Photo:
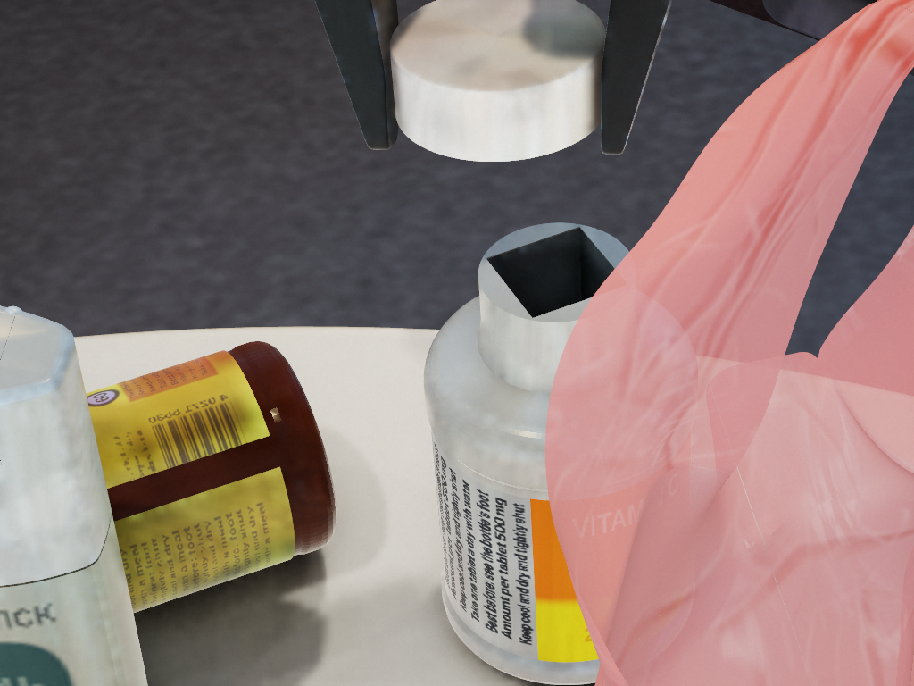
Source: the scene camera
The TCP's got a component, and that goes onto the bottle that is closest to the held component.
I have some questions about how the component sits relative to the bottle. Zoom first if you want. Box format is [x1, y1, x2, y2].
[280, 10, 780, 510]
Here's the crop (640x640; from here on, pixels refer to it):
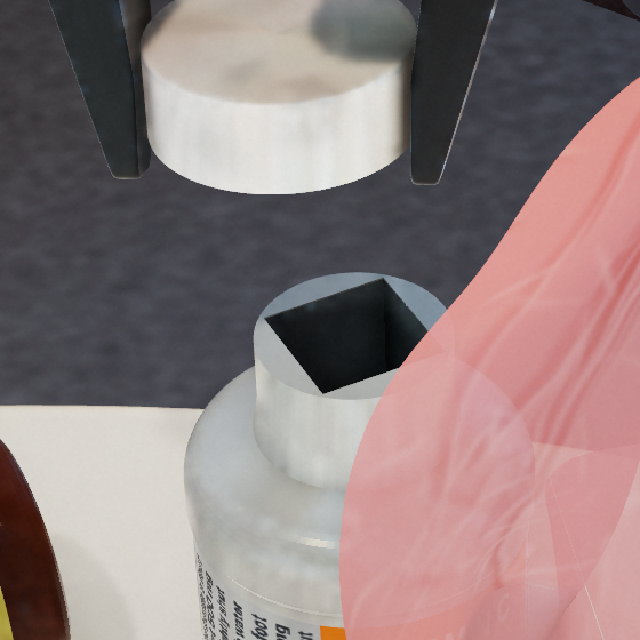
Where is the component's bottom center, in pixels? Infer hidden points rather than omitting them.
(283,122)
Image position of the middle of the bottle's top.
(353,334)
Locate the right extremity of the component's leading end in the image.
(419,115)
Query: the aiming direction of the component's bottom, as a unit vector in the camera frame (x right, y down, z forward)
[0.06, 0.81, 0.59]
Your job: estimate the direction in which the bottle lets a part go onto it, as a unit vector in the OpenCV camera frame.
[0.06, 0.75, 0.65]
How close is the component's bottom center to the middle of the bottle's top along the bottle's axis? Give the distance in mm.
42.5 mm
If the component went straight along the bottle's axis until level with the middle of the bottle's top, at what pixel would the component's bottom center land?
(295,349)
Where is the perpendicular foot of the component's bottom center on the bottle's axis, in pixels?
(345,108)
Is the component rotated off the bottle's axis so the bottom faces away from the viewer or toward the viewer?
toward
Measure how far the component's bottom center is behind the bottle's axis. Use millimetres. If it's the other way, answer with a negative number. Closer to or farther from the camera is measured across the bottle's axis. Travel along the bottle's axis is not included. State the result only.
-2.9
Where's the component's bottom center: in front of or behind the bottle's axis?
in front
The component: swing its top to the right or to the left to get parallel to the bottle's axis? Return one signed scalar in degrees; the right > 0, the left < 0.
0
